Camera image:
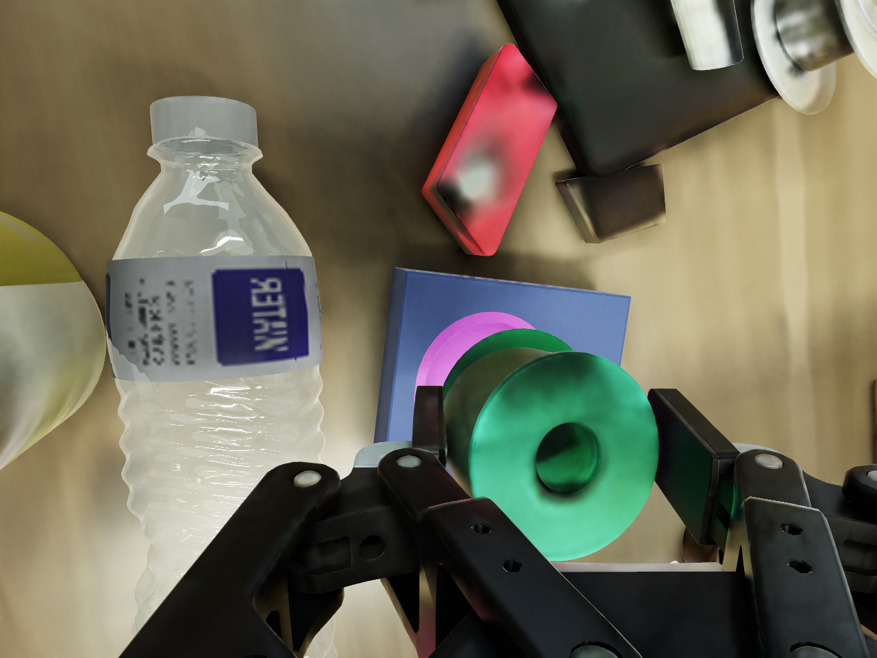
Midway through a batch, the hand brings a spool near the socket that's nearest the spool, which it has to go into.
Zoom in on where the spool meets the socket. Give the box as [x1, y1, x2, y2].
[250, 210, 620, 580]
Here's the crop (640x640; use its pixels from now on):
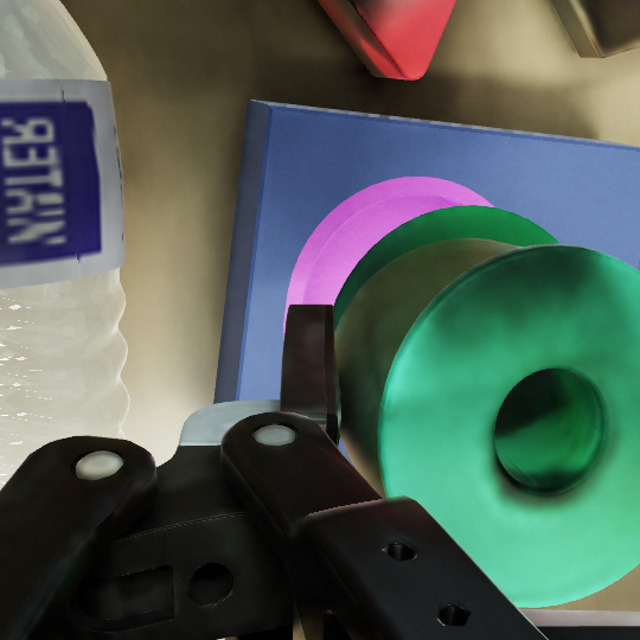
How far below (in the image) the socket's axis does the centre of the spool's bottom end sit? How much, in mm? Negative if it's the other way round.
-6.4
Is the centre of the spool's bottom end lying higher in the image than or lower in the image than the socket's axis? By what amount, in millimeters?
Higher, 6.4 mm
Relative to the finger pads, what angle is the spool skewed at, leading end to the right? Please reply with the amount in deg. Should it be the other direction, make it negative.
-11
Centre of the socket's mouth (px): [411, 311]
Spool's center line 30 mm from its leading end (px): [535, 411]
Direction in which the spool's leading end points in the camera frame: [-0.23, -0.14, 0.96]
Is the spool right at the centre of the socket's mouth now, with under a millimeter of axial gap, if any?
No
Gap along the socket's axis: 56.9 mm
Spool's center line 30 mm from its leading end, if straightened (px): [535, 410]
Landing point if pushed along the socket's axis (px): [372, 284]
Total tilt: 0°
